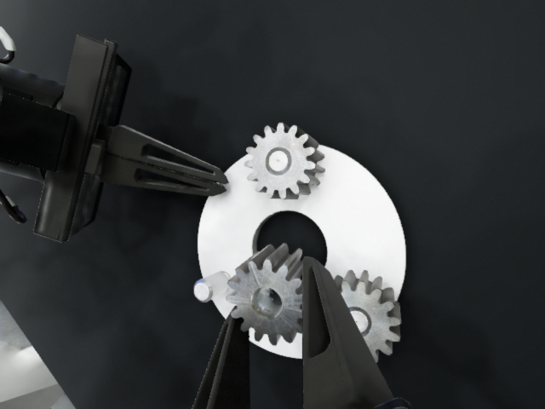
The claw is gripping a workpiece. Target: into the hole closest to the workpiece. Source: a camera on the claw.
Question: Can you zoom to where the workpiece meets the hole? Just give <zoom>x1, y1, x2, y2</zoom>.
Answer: <zoom>220, 160, 410, 350</zoom>
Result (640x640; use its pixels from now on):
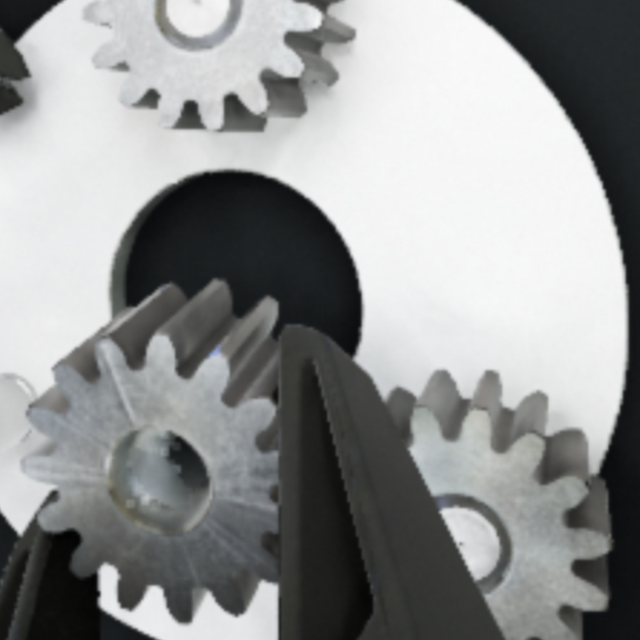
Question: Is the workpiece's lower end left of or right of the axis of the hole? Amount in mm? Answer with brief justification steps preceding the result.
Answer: Leading end at (215, 406), hole at (229, 303)
Gap along the axis ≈ 26.5 mm
Pushed straight in, it lands at (262, 369)
Its miss has a component of 34.0 px right
Scale that way ≈ 5.13 px/mm
Offset = 34.0 / 5.13 = 6.6 mm
So: right, 6.6 mm
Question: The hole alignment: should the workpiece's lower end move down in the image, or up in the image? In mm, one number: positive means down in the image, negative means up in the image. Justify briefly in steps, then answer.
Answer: Leading end at (215, 406), hole at (229, 303)
Gap along the axis ≈ 26.5 mm
Pushed straight in, it lands at (262, 369)
Its miss has a component of 63.6 px down in the image
Scale that way ≈ 5.33 px/mm
Offset = 63.6 / 5.33 = 11.9 mm
So: -11.9
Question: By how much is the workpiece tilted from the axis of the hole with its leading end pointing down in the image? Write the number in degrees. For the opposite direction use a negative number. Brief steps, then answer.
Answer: Leading end at (215, 406)
20 mm back along its center line: (172, 461)
If it were straight, that would be at (168, 442)
The difference has a component of 18.7 px down in the image
At about 7.0 px/mm, that's 18.7 / 7.0 = 2.7 mm
Its rear end leans asin(2.7 / 20) = 8° that way, so its leading end points up in the image
So: -8
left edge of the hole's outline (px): (108, 295)
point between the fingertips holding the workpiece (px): (179, 422)
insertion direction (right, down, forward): [0.37, -0.02, 0.93]
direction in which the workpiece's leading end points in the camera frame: [0.34, -0.15, 0.93]
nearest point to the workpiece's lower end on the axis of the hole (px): (177, 329)
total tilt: 8°
